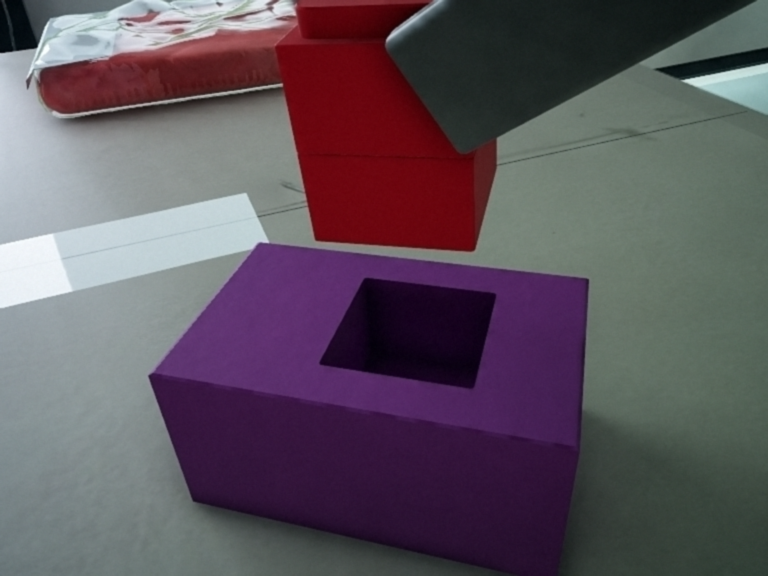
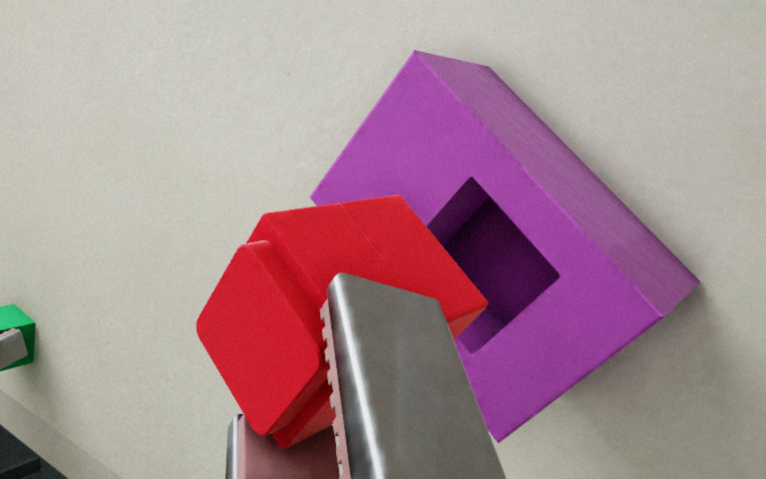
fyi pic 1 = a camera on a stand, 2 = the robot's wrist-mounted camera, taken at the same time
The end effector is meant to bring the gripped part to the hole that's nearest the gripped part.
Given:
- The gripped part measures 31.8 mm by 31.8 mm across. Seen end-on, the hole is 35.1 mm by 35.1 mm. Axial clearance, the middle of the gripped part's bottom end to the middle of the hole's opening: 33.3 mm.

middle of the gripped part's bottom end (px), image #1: [410, 202]
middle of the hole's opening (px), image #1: [412, 326]
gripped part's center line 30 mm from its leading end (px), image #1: [397, 60]
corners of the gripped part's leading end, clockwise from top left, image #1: [359, 163], [497, 168], [474, 252], [313, 241]
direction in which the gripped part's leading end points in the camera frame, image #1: [0.10, 0.77, 0.62]
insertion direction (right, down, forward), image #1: [0.05, 0.81, 0.58]
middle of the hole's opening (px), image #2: [471, 267]
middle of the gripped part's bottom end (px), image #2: [403, 291]
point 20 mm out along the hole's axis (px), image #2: [433, 280]
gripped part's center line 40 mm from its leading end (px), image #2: [265, 337]
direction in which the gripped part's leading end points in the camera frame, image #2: [0.64, -0.14, 0.75]
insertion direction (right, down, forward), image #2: [0.59, -0.12, 0.80]
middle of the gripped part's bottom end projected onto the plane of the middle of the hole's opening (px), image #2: [472, 268]
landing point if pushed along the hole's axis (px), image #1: [414, 326]
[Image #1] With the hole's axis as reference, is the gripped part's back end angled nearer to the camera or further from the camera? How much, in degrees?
nearer, 3.4°
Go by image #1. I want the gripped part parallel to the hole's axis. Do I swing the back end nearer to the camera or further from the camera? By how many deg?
further, 3.4°
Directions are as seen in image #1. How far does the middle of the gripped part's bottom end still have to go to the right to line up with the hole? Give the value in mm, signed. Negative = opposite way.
0
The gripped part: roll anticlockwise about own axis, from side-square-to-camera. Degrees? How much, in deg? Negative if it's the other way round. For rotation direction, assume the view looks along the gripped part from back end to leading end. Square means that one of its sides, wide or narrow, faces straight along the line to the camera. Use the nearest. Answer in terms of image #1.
-15.9
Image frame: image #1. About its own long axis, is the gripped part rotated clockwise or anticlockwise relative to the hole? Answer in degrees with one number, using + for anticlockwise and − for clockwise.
0.7
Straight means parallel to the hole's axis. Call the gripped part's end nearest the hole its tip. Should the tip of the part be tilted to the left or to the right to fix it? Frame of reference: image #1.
The tip should be tilted to the left.
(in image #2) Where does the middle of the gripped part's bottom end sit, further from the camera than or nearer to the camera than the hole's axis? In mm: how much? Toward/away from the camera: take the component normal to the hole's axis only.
0 mm
